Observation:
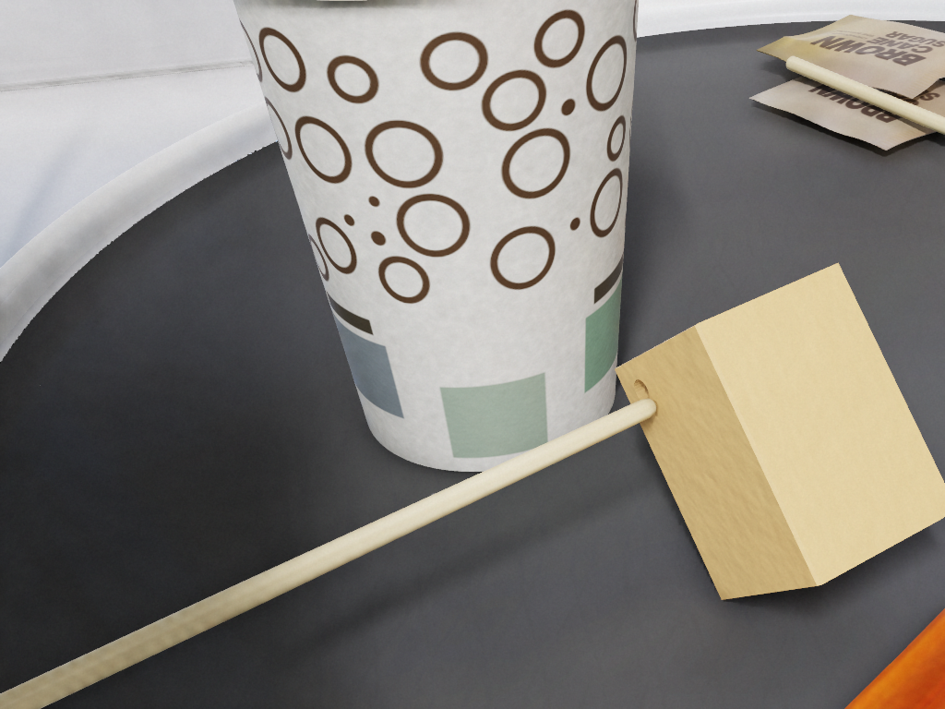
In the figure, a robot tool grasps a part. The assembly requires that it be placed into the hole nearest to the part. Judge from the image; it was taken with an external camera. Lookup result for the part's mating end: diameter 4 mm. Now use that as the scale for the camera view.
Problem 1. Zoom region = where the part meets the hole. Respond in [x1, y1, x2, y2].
[520, 340, 700, 520]
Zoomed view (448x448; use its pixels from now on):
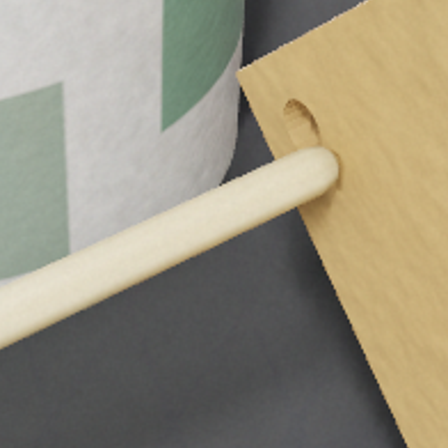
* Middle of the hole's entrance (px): [302, 128]
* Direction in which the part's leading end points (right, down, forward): [0.86, -0.37, 0.36]

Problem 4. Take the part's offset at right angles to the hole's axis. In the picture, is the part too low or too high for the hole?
It's too low in the picture.

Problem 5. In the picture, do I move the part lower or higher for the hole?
Move it higher in the picture.

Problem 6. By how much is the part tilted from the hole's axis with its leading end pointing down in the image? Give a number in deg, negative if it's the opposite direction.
-1

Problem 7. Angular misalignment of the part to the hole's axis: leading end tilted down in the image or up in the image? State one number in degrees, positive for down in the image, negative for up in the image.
-1
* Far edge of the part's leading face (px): [321, 166]

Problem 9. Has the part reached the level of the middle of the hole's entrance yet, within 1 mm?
Yes
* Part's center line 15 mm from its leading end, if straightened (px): [167, 237]
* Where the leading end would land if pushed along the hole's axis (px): [334, 160]

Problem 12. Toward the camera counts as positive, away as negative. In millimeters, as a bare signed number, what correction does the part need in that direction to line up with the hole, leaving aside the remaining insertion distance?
-2

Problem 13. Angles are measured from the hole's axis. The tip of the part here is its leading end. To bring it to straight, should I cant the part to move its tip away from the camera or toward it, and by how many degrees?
Tip away from the camera, 2°

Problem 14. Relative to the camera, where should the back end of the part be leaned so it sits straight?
Toward the camera
